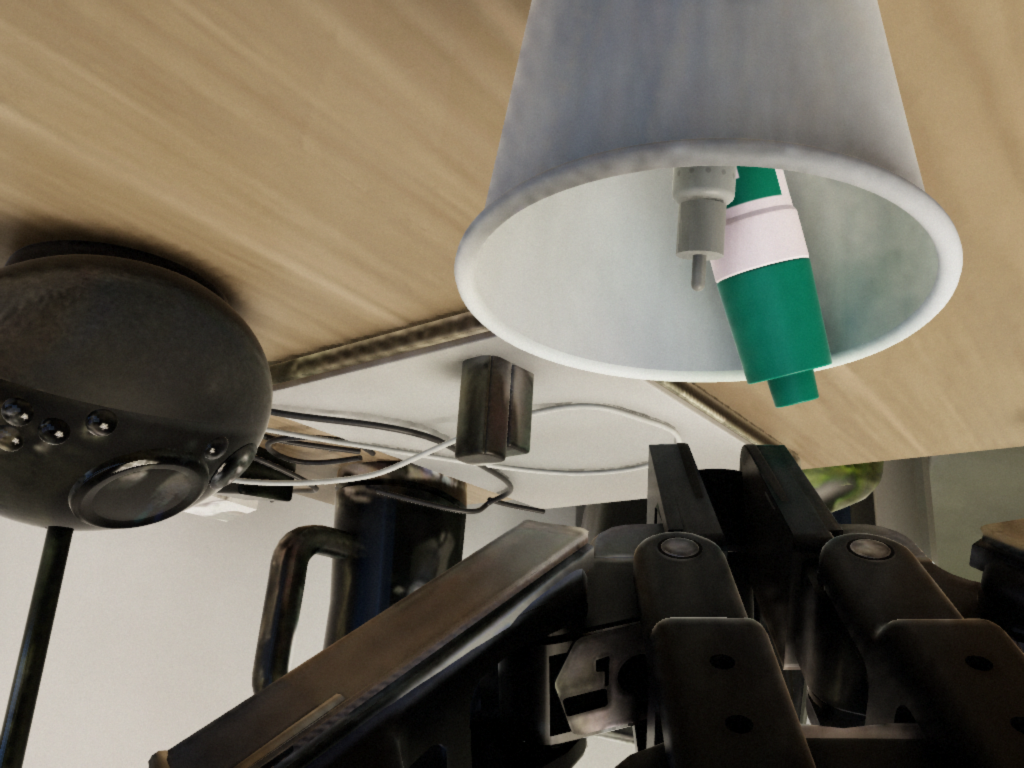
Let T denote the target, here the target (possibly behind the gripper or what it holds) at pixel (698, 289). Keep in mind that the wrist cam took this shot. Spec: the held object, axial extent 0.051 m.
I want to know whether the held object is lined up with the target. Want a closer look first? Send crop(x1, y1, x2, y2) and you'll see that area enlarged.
crop(590, 250, 890, 550)
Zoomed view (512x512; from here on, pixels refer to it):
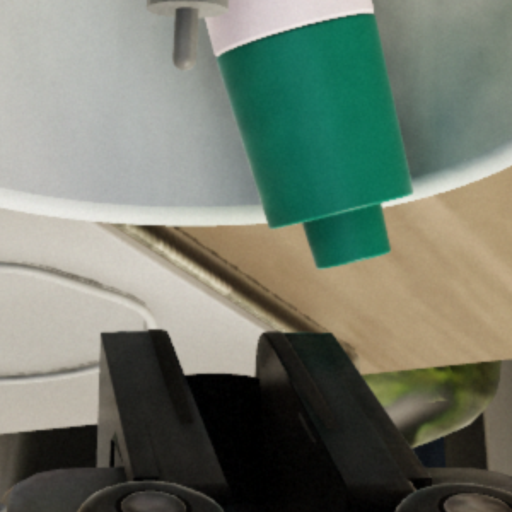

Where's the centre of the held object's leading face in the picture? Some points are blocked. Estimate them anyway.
[206, 386]

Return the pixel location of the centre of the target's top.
[184, 67]

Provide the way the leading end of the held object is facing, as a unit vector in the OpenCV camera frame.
[0.01, -0.95, 0.31]

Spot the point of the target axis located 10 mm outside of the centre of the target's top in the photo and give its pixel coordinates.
[185, 151]

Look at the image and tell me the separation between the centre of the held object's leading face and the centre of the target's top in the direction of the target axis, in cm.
3.50 cm

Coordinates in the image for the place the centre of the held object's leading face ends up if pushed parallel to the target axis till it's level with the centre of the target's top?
[201, 84]

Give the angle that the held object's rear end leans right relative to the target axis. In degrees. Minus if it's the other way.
2

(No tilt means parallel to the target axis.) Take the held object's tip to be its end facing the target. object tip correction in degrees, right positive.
2

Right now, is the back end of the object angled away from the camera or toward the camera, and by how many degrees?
Away from the camera, 2 degrees

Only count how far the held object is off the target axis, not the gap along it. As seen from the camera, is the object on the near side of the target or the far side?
far
